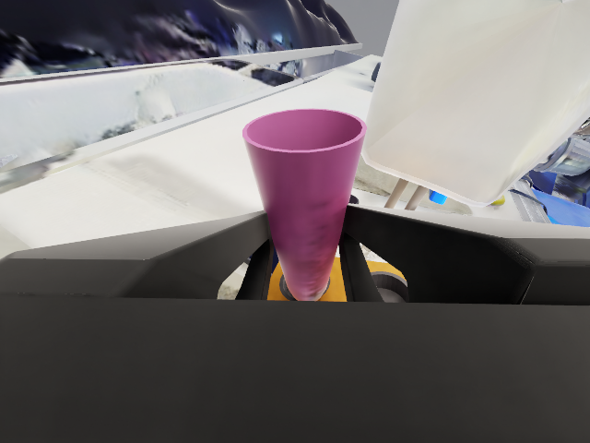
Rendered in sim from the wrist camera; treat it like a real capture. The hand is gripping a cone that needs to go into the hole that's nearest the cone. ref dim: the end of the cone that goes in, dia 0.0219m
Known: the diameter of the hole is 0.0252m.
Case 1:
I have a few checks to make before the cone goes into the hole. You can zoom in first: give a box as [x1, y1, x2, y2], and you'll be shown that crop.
[220, 130, 450, 360]
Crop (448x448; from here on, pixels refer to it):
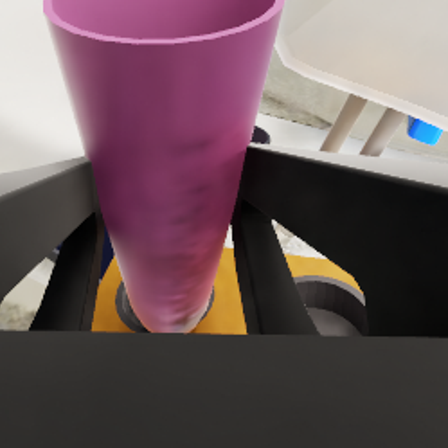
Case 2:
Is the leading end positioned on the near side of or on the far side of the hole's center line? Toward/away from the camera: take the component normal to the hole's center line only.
Near side
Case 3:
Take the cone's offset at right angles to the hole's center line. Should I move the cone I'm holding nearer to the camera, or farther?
I should move it farther.
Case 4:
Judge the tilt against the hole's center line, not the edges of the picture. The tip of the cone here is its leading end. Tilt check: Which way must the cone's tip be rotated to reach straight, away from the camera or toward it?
The tip must be rotated 6° toward the camera.
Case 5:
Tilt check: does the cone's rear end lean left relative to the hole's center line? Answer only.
No
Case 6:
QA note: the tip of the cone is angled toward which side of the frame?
Left
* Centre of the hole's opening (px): (164,293)
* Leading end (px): (169,309)
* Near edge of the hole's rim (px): (172,329)
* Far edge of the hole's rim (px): (156,262)
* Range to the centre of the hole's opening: 13.9 cm
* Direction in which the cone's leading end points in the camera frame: [0.04, 0.76, 0.65]
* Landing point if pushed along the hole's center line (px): (171,318)
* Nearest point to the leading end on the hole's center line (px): (162,284)
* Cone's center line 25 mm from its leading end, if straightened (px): (153,243)
